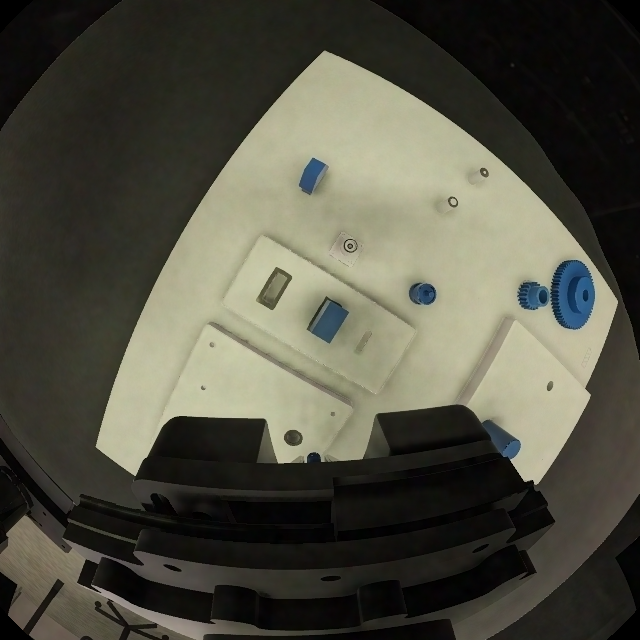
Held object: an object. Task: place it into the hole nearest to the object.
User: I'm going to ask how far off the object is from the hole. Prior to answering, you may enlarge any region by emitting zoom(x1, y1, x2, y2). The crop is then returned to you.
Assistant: zoom(260, 380, 360, 480)
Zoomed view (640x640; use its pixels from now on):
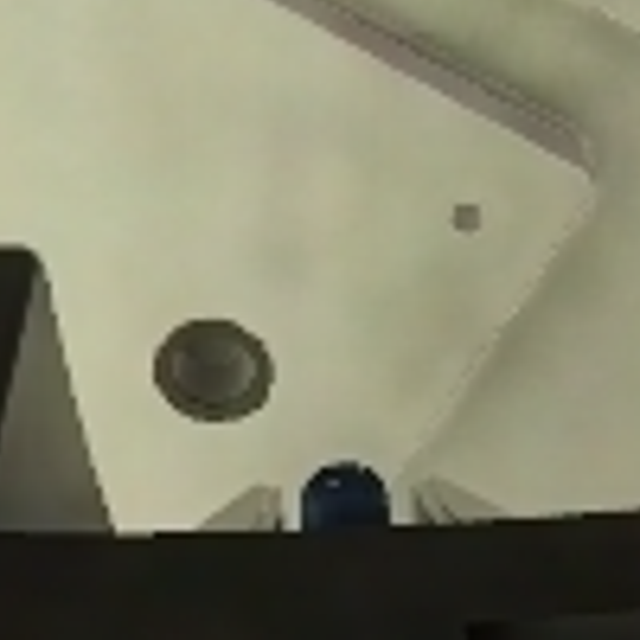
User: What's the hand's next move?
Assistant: Swing the object's tail end 6 deg further from the camera, pivoting on its leading end. Move the object 12.8 mm to the left and 1.1 mm nearer to the camera. Then push it straight in.
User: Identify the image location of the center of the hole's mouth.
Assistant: (213, 372)
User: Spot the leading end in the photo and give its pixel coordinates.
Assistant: (344, 497)
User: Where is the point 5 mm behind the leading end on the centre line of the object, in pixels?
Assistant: (346, 521)
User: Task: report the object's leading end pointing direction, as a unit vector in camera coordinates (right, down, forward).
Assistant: [-0.05, 0.00, 1.00]
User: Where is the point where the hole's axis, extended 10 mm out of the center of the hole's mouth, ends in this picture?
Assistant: (211, 418)
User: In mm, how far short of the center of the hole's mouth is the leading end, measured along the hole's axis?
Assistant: 23.9 mm
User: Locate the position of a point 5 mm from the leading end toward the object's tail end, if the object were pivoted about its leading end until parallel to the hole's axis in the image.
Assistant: (346, 525)
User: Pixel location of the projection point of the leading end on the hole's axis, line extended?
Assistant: (208, 489)
